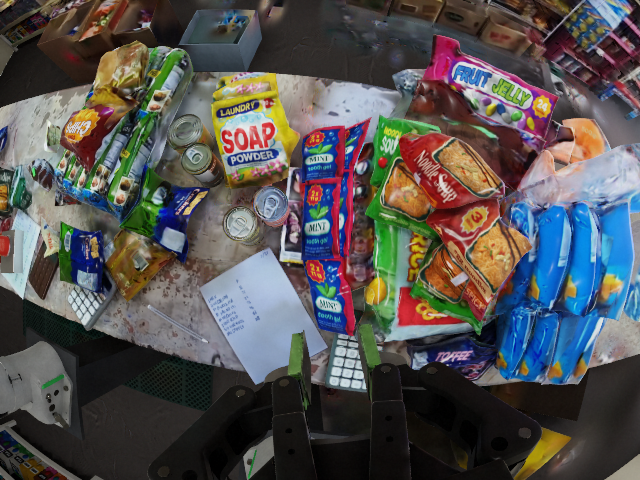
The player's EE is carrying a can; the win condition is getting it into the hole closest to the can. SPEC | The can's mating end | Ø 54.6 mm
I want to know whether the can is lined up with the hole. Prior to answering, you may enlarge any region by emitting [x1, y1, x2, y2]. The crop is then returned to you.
[0, 200, 100, 300]
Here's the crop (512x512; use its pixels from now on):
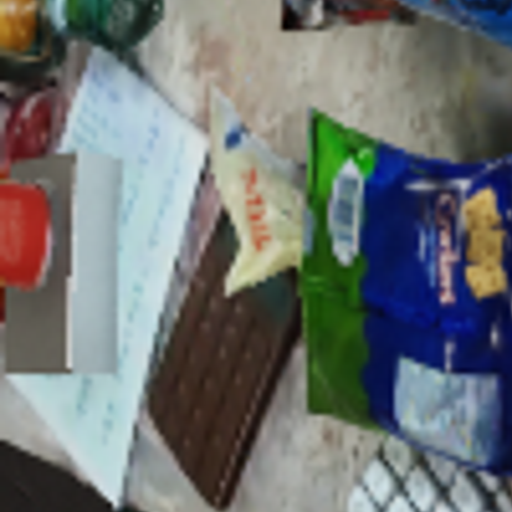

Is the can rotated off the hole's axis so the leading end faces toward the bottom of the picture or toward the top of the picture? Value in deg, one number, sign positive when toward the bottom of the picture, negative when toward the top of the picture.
-1

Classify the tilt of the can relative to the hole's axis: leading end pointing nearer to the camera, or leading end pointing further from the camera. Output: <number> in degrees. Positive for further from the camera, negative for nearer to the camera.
-2
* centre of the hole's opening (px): (39, 232)
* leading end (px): (32, 236)
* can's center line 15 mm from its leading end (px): (10, 234)
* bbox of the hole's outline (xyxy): [16, 178, 62, 287]
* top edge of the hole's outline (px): (44, 177)
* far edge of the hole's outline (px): (17, 229)
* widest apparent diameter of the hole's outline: 110 px
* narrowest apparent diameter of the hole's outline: 45 px
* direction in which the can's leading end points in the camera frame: [-0.01, 0.10, 0.99]

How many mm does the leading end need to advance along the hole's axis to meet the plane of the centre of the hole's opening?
Can't tell exactly at this size: probably 0 to 18 mm. A closer look would help.
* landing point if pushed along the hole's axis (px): (40, 237)
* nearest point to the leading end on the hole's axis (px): (31, 231)
